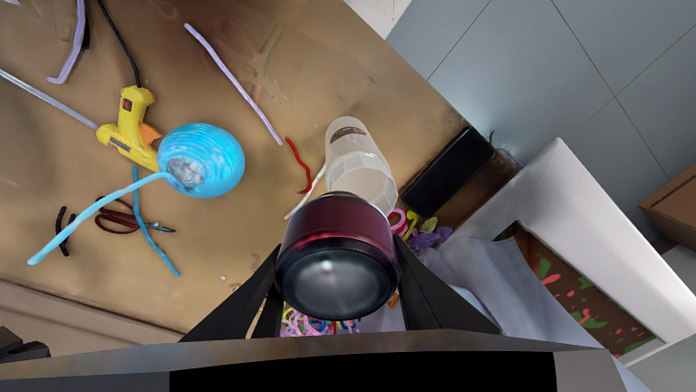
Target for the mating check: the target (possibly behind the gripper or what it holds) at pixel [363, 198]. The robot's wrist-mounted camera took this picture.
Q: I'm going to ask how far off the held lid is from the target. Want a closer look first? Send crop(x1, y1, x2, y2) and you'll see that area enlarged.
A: crop(220, 120, 460, 360)
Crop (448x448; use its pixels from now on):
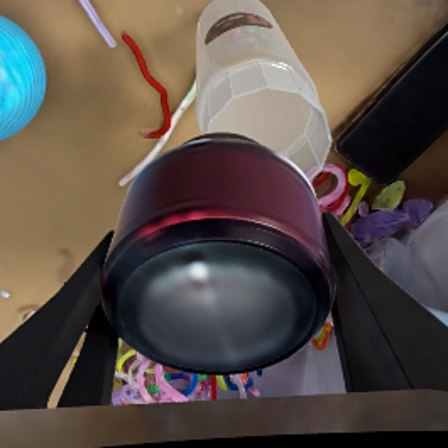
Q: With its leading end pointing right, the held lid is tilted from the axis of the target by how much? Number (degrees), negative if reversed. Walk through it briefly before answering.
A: Leading end at (222,178)
50 mm back along its center line: (219,273)
If it were straight, that would be at (230,267)
The difference has a component of 12.8 px left
At about 3.22 px/mm, that's 12.8 / 3.22 = 4.0 mm
Its back end leans asin(4.0 / 50) = 5° that way, so its leading end points right
Answer: 5
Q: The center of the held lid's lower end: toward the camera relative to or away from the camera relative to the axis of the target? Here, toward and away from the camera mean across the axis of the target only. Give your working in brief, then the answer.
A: Leading end at (222,178), target at (267,146)
Gap along the axis ≈ 32.5 mm
Pushed straight in, it lands at (219,141)
Its miss has a component of 14.2 px toward the camera
Scale that way ≈ 1.84 px/mm
Offset = 14.2 / 1.84 = 7.7 mm
Answer: Toward
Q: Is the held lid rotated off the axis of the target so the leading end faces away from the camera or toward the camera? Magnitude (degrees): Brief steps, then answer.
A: If it were straight, the held lid would be seen about 33° from end-on
It's seen about 36° from end-on
Its back end leans 36 - 33 = 3° away from the camera, so its leading end points toward the camera
Answer: Toward, 3 degrees
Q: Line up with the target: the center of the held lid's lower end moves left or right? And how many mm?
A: Right, 22.1 mm
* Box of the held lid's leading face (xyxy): [165, 130, 279, 221]
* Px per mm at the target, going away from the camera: 1.8
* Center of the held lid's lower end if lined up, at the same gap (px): (278,184)
